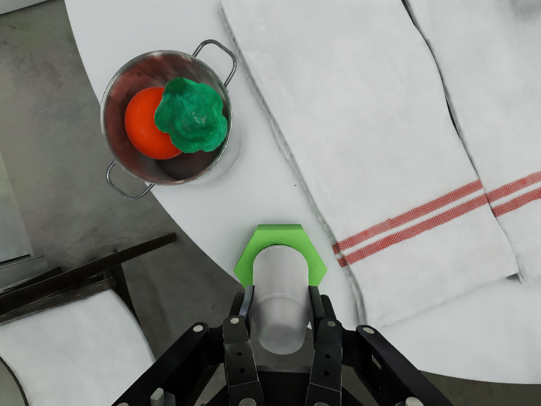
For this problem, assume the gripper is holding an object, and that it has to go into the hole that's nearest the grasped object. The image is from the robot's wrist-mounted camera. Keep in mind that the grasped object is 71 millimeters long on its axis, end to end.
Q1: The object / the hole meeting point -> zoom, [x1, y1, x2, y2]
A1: [210, 210, 360, 360]
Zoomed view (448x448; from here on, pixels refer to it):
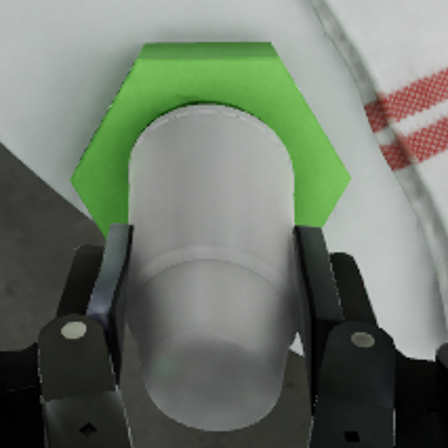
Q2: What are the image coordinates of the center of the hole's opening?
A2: (209, 179)
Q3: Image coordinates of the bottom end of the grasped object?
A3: (210, 175)
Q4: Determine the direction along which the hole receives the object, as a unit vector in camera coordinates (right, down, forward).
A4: [0.03, -0.07, 1.00]
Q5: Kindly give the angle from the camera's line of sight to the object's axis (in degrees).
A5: 32.6 deg
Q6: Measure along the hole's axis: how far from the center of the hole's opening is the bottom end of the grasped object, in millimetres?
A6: 7.4 mm
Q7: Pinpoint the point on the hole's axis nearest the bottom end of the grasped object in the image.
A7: (210, 188)
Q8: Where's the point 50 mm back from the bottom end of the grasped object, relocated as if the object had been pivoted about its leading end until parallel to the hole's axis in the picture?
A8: (213, 247)
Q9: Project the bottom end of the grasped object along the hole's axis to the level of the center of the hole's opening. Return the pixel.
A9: (210, 167)
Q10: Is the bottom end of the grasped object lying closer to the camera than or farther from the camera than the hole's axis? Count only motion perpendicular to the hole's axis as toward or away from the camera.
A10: Closer
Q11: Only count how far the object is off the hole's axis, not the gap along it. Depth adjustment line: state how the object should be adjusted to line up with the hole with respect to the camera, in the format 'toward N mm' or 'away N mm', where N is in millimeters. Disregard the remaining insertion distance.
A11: away 3.7 mm
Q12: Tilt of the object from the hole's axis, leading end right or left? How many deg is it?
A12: Right, 0.5 deg
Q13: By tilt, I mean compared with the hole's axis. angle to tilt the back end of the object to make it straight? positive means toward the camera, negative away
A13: +15.0°
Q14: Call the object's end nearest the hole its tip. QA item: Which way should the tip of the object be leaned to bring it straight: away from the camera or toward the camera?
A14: The tip should be leaned 15.0° away from the camera.
